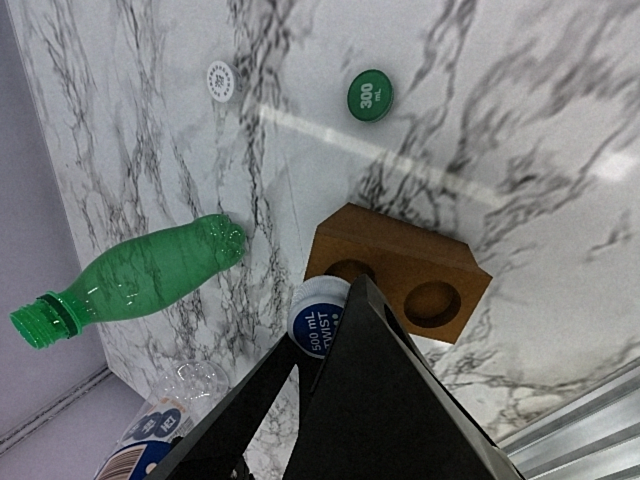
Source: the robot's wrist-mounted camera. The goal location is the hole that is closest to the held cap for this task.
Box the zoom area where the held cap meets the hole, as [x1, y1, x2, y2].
[260, 180, 430, 350]
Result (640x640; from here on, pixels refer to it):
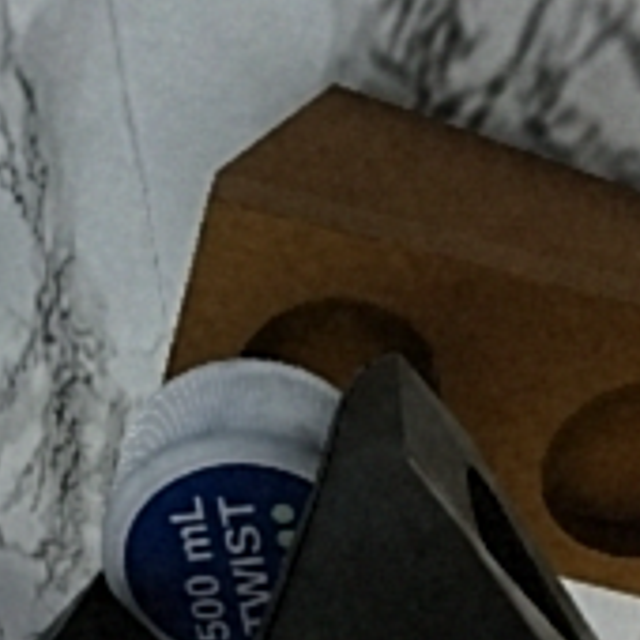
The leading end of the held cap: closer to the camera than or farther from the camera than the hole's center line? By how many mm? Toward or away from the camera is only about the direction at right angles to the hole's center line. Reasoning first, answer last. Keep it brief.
Leading end at (250, 474), hole at (335, 394)
Gap along the axis ≈ 30.4 mm
Pushed straight in, it lands at (257, 353)
Its miss has a component of 41.7 px closer to the camera
Scale that way ≈ 5.84 px/mm
Offset = 41.7 / 5.84 = 7.1 mm
=> 7.1 mm closer
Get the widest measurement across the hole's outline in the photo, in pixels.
210
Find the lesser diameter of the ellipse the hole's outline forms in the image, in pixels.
184
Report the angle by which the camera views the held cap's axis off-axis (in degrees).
36
